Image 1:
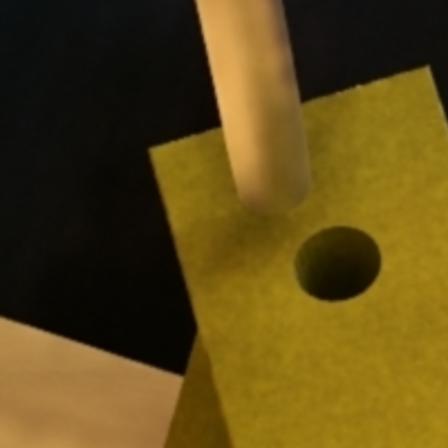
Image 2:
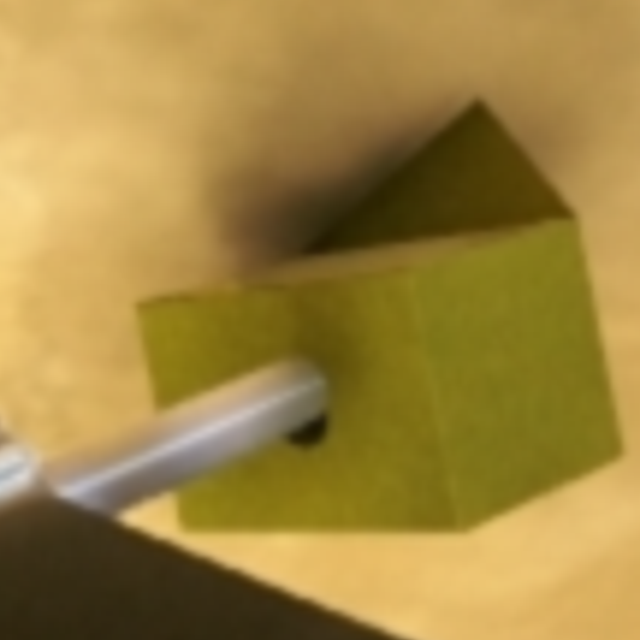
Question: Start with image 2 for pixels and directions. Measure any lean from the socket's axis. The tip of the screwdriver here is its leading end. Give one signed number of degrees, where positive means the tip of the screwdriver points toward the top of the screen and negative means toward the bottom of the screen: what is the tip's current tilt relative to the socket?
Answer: 3
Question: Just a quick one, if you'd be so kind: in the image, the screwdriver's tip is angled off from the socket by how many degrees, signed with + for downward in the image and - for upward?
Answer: -3°
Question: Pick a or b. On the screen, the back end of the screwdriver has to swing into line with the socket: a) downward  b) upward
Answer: b
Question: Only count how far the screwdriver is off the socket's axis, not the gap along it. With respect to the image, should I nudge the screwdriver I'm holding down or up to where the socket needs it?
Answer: down
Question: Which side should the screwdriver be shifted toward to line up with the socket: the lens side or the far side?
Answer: the far side
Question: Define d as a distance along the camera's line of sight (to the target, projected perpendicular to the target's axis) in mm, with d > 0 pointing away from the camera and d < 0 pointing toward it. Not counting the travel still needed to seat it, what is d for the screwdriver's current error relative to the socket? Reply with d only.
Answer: -7.8
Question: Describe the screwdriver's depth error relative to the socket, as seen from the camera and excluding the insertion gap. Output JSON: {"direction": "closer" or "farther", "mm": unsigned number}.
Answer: {"direction": "closer", "mm": 7.8}
